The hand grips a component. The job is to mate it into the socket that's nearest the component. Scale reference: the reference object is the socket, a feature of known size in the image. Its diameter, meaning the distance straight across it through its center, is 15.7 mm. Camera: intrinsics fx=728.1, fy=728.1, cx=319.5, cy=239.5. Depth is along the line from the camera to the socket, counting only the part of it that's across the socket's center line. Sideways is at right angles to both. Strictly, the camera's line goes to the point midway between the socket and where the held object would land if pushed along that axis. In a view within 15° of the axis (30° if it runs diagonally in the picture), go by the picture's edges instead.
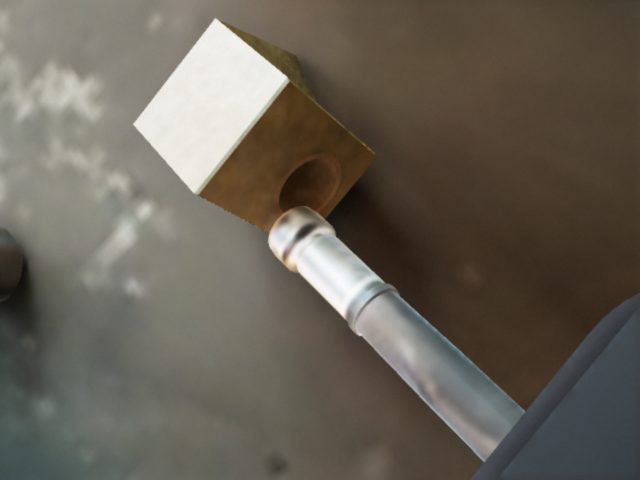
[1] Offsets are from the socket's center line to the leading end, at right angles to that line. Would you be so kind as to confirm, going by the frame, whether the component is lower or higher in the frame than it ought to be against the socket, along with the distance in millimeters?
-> Lower, 9 mm
